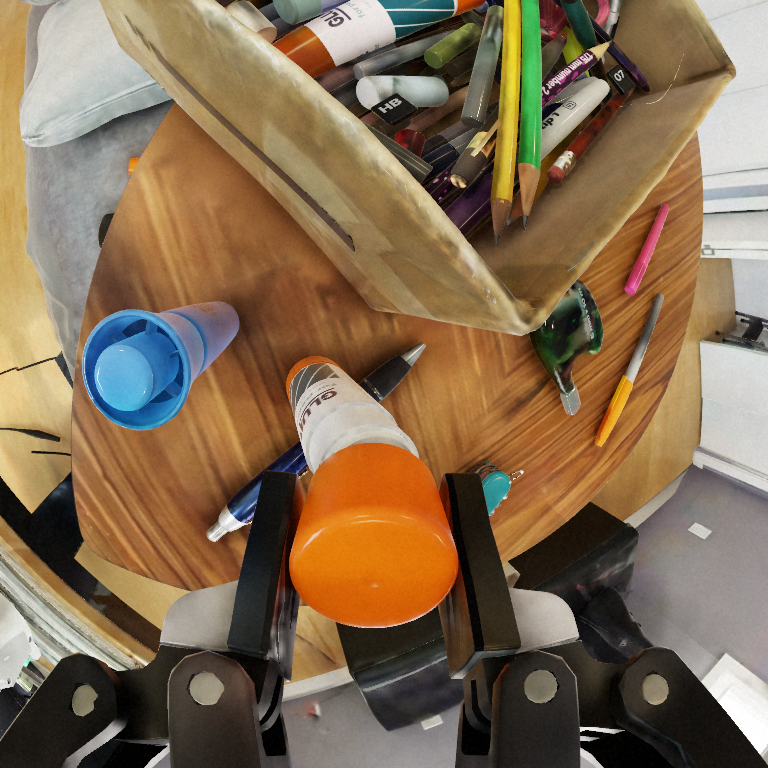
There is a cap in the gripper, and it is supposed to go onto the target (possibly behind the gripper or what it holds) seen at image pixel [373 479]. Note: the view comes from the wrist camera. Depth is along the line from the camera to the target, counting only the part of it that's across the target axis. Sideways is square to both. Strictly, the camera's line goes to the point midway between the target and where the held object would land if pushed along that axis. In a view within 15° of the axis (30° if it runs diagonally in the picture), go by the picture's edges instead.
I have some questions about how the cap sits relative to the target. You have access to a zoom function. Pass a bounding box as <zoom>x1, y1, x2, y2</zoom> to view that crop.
<zoom>260, 360, 480, 580</zoom>
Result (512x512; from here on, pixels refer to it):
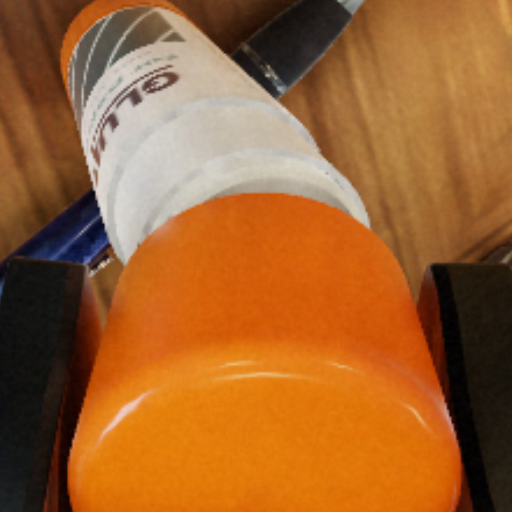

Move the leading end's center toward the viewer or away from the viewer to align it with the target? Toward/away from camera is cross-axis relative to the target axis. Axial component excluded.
toward

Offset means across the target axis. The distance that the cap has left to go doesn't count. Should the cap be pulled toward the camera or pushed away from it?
pulled

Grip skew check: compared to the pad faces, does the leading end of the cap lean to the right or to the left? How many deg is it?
0°

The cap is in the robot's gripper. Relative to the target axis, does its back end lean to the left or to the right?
left

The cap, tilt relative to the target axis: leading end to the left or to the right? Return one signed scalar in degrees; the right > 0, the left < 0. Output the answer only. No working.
13

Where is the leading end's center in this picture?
(263, 325)

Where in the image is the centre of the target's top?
(264, 278)

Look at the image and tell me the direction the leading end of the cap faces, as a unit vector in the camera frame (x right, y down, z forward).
[-0.06, -0.24, 0.97]

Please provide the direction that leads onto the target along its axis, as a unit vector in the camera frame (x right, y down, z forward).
[-0.31, -0.22, 0.93]

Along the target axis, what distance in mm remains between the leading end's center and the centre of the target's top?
5.3 mm

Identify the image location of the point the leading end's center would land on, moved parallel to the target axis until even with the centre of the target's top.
(247, 299)

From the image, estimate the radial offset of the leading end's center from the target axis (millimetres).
2.8 mm
